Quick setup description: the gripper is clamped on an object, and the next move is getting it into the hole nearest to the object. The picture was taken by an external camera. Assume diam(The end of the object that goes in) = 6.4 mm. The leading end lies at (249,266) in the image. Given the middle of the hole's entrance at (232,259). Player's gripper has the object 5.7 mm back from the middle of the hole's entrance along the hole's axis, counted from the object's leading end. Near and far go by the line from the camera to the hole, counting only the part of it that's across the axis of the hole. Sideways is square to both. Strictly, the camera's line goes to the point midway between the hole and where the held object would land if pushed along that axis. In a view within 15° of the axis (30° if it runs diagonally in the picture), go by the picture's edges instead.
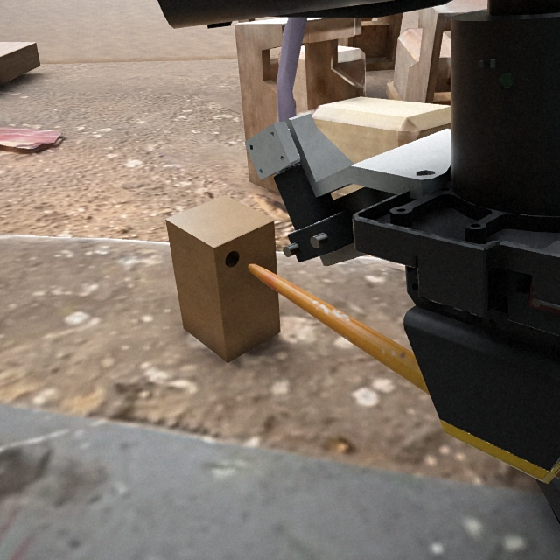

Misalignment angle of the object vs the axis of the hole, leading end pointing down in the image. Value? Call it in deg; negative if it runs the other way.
-1

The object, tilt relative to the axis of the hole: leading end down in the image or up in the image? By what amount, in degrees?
Up, 1°

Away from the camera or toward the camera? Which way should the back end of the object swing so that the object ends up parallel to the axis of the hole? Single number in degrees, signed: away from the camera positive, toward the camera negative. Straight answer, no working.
-3

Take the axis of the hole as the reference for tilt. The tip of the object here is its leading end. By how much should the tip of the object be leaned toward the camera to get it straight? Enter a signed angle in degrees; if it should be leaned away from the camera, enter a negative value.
-3°

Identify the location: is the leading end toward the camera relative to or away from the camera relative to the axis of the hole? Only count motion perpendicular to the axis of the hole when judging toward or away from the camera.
Away

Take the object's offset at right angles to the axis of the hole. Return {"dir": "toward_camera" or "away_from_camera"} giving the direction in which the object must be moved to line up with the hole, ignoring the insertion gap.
{"dir": "toward_camera"}

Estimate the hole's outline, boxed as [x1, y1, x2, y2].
[225, 250, 239, 267]

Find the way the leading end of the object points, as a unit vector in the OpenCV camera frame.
[-0.68, -0.42, 0.60]

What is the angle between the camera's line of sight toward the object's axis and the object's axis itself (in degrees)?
50°

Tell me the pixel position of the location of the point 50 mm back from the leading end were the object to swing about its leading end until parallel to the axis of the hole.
(322,309)

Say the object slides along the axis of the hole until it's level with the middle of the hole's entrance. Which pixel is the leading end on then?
(241,261)
